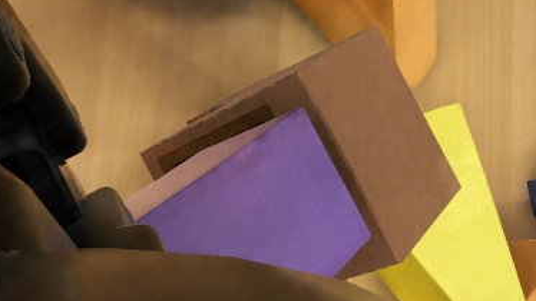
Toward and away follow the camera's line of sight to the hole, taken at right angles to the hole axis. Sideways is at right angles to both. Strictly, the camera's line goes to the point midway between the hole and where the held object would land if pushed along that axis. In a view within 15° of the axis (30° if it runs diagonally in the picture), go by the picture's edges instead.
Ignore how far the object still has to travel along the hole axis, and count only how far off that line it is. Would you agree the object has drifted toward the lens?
Yes
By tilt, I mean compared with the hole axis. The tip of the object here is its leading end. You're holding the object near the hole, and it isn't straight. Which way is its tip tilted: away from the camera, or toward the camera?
toward
